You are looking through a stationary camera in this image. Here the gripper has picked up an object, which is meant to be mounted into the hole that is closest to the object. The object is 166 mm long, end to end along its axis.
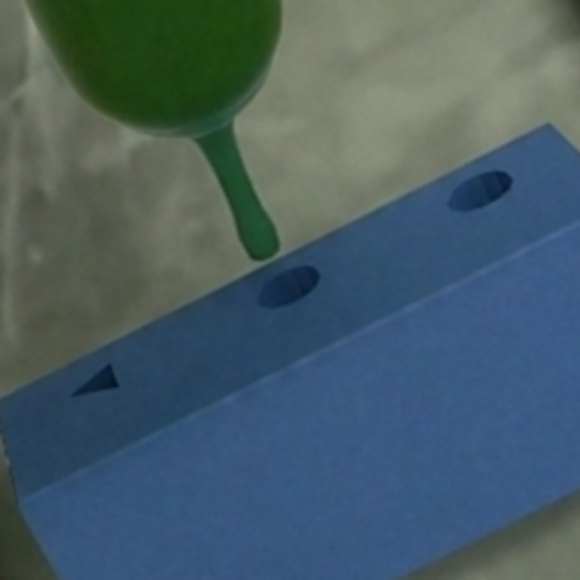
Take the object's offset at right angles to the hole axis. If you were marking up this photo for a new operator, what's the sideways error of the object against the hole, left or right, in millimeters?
Left, 0.7 mm
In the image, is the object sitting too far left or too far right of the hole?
Left
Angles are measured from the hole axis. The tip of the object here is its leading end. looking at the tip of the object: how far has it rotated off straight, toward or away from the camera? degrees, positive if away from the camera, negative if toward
+15°
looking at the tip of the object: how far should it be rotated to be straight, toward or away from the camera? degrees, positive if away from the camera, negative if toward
-15°
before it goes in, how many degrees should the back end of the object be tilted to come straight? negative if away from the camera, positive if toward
-15°
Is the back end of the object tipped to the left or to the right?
right
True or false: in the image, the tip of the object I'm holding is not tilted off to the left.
False
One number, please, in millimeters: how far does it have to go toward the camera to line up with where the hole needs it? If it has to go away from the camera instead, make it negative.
+4.9 mm
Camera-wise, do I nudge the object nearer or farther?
nearer
